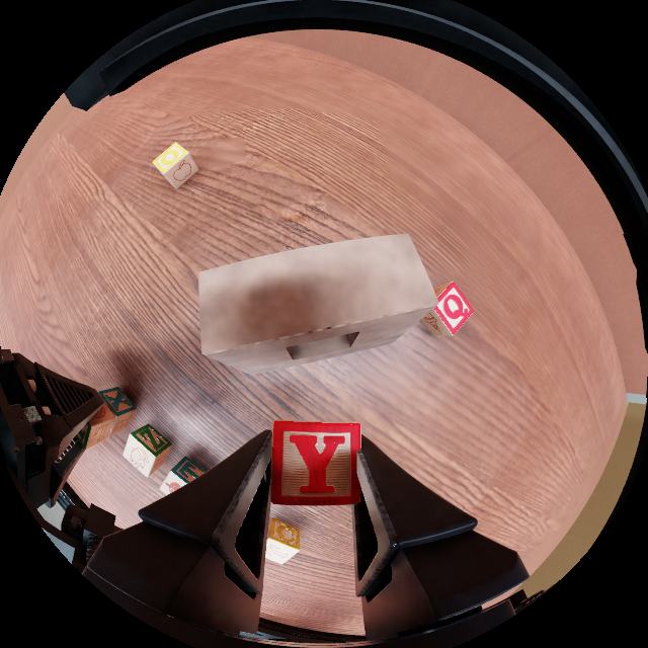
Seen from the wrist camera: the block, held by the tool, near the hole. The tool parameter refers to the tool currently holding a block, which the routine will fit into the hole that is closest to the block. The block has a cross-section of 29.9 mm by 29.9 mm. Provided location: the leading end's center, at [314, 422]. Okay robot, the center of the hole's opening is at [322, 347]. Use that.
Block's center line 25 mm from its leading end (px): [313, 484]
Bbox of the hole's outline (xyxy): [285, 331, 360, 360]
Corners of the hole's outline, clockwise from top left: [285, 347], [360, 331], [350, 347], [292, 360]
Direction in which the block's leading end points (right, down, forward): [0.01, -0.90, 0.44]
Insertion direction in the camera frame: [-0.23, -0.93, 0.30]
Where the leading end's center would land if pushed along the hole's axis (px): [297, 347]

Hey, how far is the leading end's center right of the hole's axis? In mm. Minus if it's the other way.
-10

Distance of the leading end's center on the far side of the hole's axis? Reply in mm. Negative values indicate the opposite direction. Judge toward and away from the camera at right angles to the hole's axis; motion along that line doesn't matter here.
-12

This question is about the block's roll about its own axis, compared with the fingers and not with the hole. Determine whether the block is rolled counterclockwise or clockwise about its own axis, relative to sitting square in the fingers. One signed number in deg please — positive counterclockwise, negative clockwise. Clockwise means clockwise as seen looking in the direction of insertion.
-5

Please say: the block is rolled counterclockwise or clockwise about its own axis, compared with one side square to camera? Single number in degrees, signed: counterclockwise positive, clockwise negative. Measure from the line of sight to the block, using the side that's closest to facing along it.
-4

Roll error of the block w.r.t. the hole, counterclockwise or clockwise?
Clockwise

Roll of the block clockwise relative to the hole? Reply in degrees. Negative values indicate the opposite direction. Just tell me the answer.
5

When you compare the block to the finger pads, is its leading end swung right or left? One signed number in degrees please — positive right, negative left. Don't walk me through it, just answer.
0

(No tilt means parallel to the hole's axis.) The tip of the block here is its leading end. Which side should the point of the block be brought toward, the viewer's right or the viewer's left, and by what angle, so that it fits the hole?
The viewer's left, 14°

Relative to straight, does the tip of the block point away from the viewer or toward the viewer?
away

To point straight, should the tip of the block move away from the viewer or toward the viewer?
toward
